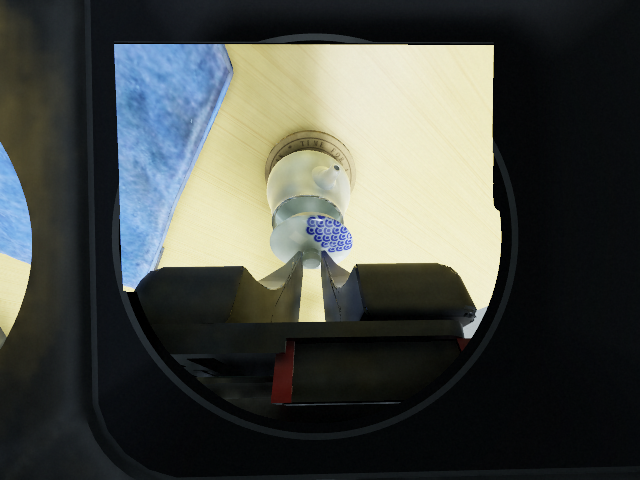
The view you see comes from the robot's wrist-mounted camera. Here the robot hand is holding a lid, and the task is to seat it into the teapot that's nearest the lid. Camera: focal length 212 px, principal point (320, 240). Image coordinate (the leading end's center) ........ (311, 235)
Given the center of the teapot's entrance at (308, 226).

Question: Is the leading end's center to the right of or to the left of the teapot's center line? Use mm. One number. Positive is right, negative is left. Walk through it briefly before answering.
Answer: Leading end at (311, 235), teapot at (308, 226)
Gap along the axis ≈ 15.4 mm
Pushed straight in, it lands at (311, 223)
Its miss has a component of 3.7 px right
Scale that way ≈ 1.16 px/mm
Offset = 3.7 / 1.16 = 3.2 mm
Answer: 3.2

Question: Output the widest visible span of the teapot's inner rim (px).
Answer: 67

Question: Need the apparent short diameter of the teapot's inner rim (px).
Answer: 51

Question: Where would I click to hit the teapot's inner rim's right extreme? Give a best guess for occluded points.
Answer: (341, 226)

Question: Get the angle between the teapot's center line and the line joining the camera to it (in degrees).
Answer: 40

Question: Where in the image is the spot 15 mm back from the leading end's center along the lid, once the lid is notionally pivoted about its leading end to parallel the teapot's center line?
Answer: (311, 248)
